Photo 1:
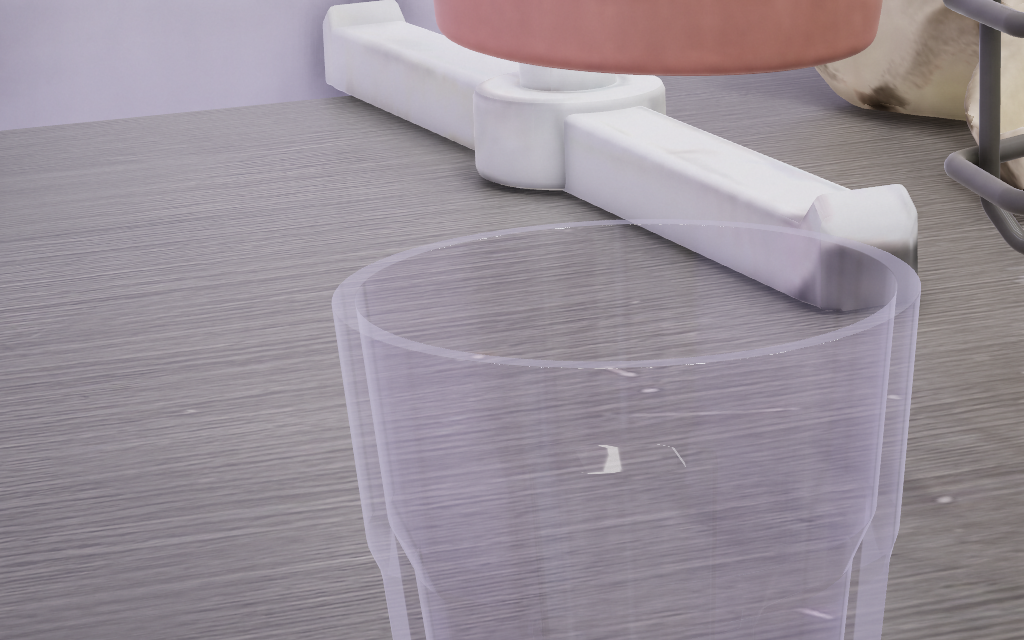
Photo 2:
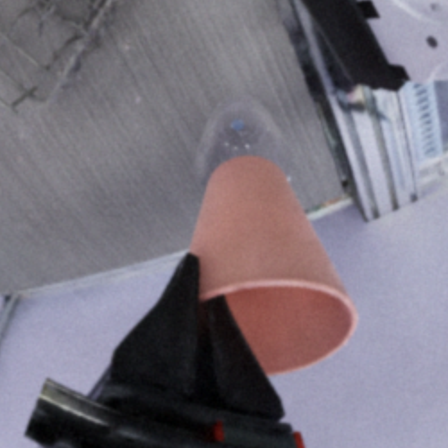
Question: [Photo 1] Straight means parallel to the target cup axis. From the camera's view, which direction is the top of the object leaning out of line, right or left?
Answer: Right
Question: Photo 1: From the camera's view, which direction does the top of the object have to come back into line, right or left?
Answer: Left
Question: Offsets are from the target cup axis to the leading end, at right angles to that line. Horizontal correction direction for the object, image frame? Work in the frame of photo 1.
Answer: left
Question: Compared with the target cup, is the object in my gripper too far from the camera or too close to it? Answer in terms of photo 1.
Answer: It's too close to the camera.
